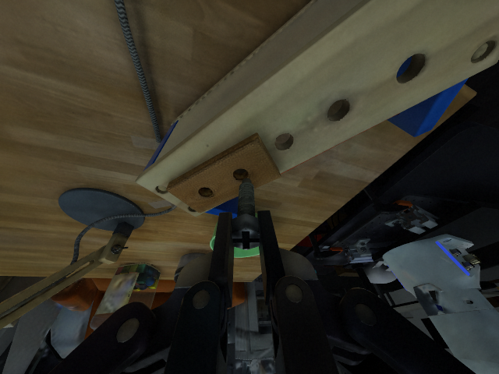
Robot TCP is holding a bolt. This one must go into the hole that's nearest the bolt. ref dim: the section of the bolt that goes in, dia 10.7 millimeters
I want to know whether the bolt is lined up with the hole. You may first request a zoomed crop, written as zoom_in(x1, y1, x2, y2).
zoom_in(200, 160, 300, 260)
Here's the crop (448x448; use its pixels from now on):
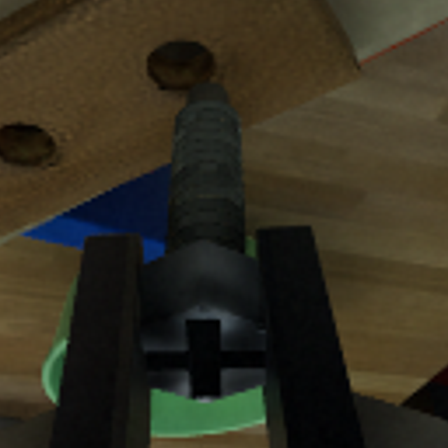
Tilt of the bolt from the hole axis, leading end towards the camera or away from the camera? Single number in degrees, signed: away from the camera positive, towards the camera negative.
+7
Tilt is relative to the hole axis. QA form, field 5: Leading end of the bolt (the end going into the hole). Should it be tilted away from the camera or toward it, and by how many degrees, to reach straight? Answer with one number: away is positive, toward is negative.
-7°
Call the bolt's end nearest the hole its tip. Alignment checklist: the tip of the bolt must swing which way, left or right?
left
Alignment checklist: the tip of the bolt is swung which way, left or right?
right
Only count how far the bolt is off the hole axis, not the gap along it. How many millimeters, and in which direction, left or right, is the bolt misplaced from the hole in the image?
4.3 mm, right
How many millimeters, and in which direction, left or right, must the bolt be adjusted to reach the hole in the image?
4.3 mm, left
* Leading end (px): (207, 97)
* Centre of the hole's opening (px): (181, 67)
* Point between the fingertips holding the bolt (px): (202, 290)
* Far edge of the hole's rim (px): (183, 92)
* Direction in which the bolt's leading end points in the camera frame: [-0.01, -0.63, 0.78]
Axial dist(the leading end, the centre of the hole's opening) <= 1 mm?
No
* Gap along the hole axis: 7.9 mm
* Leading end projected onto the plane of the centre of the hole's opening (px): (205, 67)
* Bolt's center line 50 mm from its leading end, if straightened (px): (230, 374)
